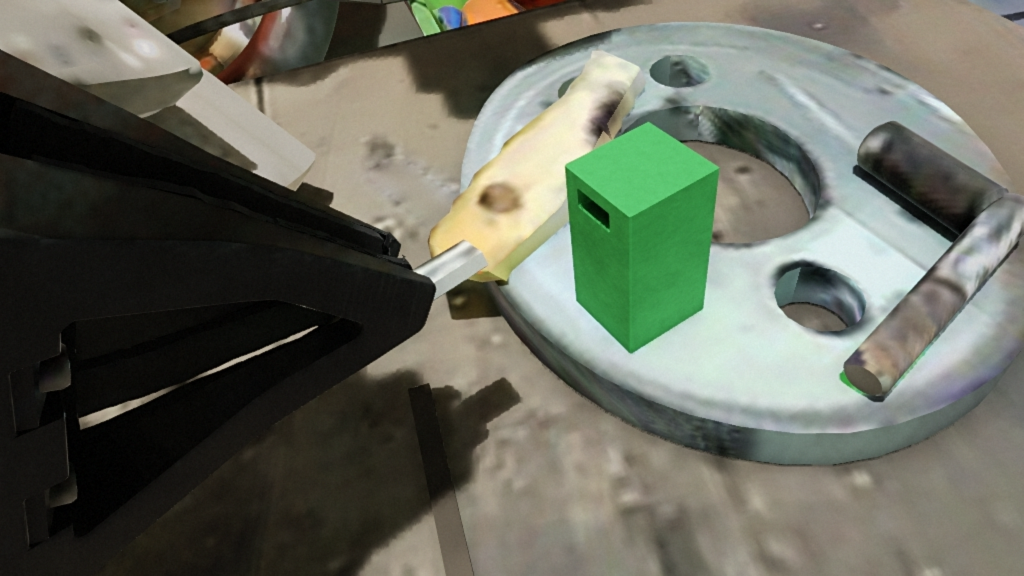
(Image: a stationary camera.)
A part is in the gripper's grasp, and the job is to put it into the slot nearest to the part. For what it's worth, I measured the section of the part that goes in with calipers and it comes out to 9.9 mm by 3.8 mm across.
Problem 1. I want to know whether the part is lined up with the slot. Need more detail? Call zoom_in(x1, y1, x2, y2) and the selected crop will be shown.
zoom_in(400, 110, 650, 360)
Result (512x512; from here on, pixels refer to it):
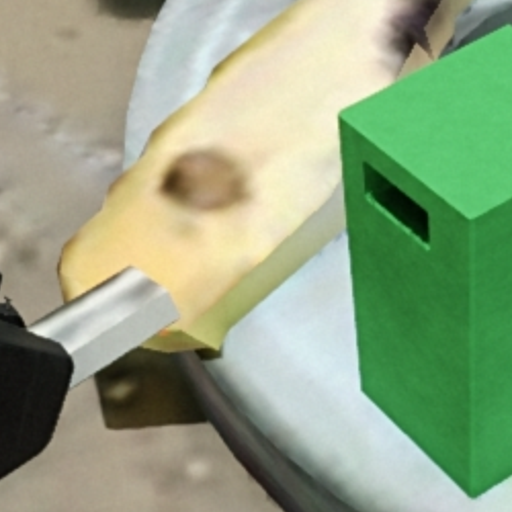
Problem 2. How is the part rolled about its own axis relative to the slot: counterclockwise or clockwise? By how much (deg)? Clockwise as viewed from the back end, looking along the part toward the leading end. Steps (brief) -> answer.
Across its leading end, its midline runs from (148, 274) to (163, 305)
Matched to the slot, that would run from (151, 277) to (160, 302)
So it's rolled about 20° counterclockwise
Answer: 20 degrees counterclockwise
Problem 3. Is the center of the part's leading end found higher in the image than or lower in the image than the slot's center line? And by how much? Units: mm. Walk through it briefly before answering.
Leading end at (156, 290), slot at (395, 205)
Gap along the axis ≈ 30.3 mm
Pushed straight in, it lands at (396, 163)
Its miss has a component of 36.6 px up in the image
Scale that way ≈ 9.18 px/mm
Offset = 36.6 / 9.18 = 4.0 mm
Answer: 4.0 mm higher
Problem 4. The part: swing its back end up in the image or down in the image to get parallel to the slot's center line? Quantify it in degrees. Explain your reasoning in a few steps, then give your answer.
Leading end at (156, 290)
10 mm back along its center line: (72, 342)
If it were straight, that would be at (70, 335)
The difference has a component of 6.8 px down in the image
At about 10.08 px/mm, that's 6.8 / 10.08 = 0.7 mm
Its back end leans asin(0.7 / 10) = 4° that way, so its leading end points up in the image
Answer: 4 degrees up
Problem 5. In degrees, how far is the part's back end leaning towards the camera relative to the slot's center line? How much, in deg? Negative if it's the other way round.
-4
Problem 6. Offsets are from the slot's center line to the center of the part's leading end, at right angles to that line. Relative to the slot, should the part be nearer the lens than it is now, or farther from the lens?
Farther
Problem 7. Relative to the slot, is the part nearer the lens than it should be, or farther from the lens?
Nearer
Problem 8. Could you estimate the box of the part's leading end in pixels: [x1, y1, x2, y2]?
[131, 262, 182, 319]
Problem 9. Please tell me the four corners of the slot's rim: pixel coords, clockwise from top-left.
(362, 158), (428, 212), (429, 252), (365, 198)
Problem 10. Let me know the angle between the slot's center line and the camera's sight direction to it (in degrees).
64
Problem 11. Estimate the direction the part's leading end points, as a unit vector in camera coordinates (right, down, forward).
[0.82, -0.53, 0.21]
